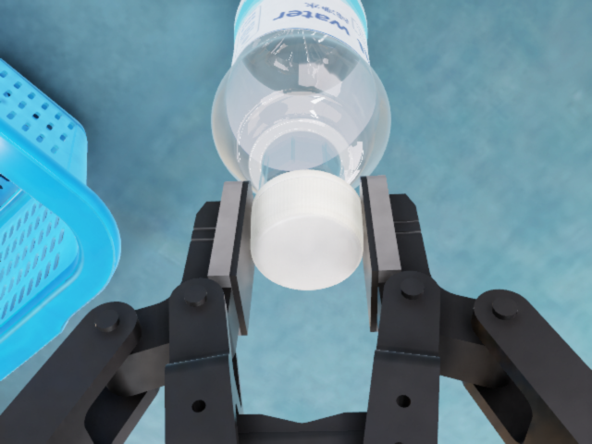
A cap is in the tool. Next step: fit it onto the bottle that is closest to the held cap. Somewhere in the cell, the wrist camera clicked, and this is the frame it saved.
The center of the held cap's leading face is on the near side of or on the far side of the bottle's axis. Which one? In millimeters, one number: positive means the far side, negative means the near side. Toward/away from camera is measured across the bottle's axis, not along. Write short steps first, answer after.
Leading end at (307, 212), bottle at (301, 198)
Gap along the axis ≈ 3.2 mm
Pushed straight on, it lands at (306, 206)
Its miss has a component of 7.8 px to the far side
Scale that way ≈ 2.97 px/mm
Offset = 7.8 / 2.97 = 2.6 mm
So: +2.6

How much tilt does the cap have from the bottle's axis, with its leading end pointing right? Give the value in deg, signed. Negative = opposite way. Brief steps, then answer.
Leading end at (307, 212)
10 mm back along its center line: (306, 237)
If it were straight, that would be at (307, 233)
The difference has a component of 0.6 px left
At about 3.76 px/mm, that's 0.6 / 3.76 = 0.2 mm
Its tail end leans asin(0.2 / 10) = 1° that way, so its leading end points right
So: +1

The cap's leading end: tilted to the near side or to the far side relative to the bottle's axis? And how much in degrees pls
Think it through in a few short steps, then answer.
If it were straight, the cap would be seen about 34° from end-on
It's seen about 42° from end-on
Its tail end leans 42 - 34 = 8° to the far side, so its leading end points to the near side
So: 8 degrees to the near side

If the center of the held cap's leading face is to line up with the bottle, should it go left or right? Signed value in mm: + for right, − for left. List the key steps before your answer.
Leading end at (307, 212), bottle at (301, 198)
Gap along the axis ≈ 3.2 mm
Pushed straight on, it lands at (306, 206)
Its miss has a component of 5.4 px right
Scale that way ≈ 3.55 px/mm
Offset = 5.4 / 3.55 = 1.5 mm
So: -1.5
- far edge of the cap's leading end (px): (307, 251)
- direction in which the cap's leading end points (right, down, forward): [0.02, -0.68, 0.74]
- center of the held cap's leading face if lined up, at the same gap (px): (301, 204)
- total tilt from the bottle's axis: 7 degrees
